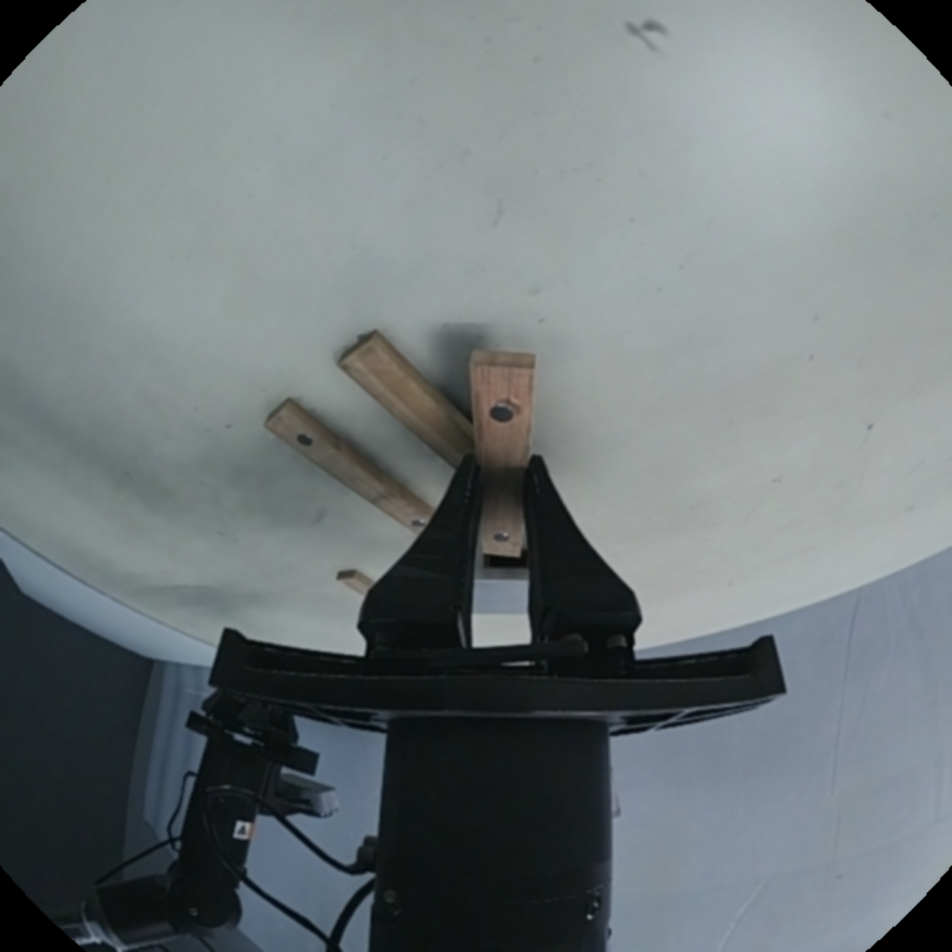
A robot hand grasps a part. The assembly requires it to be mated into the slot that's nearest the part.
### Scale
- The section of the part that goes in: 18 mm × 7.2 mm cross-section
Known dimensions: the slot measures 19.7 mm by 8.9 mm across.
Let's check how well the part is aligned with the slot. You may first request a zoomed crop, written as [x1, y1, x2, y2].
[440, 430, 590, 580]
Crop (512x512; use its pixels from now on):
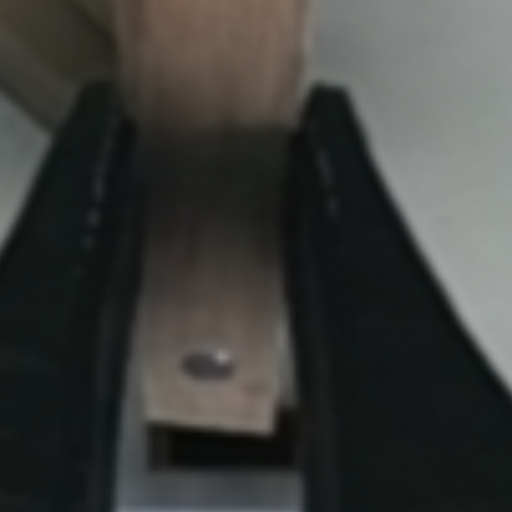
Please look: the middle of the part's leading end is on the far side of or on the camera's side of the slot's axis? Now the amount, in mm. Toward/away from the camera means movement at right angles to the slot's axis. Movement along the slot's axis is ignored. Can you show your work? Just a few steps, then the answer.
Leading end at [210, 404], slot at [233, 439]
Gap along the axis ≈ 6.7 mm
Pushed straight in, it lands at [210, 426]
Its miss has a component of 12.0 px away from the camera
Scale that way ≈ 6.26 px/mm
Offset = 12.0 / 6.26 = 1.9 mm
Answer: Far side, 1.9 mm
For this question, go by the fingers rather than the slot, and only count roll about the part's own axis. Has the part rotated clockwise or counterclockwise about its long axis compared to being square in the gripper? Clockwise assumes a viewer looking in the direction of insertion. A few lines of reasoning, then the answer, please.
Across its leading end, its midline runs from [147, 397] to [274, 411]
Square in the fingers, that would run from [146, 404] to [274, 404]
So it's rolled about 7° clockwise
Answer: Clockwise
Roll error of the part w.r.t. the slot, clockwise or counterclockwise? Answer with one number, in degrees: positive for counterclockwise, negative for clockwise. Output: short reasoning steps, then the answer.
Across its leading end, its midline runs from [147, 397] to [274, 411]
Matched to the slot, that would run from [146, 404] to [274, 404]
So it's rolled about 7° clockwise
Answer: -7
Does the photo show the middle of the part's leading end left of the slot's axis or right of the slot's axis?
Left
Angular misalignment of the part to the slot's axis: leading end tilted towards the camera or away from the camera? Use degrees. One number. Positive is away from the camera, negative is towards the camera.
0
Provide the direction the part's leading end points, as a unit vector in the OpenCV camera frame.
[0.05, 0.61, 0.79]
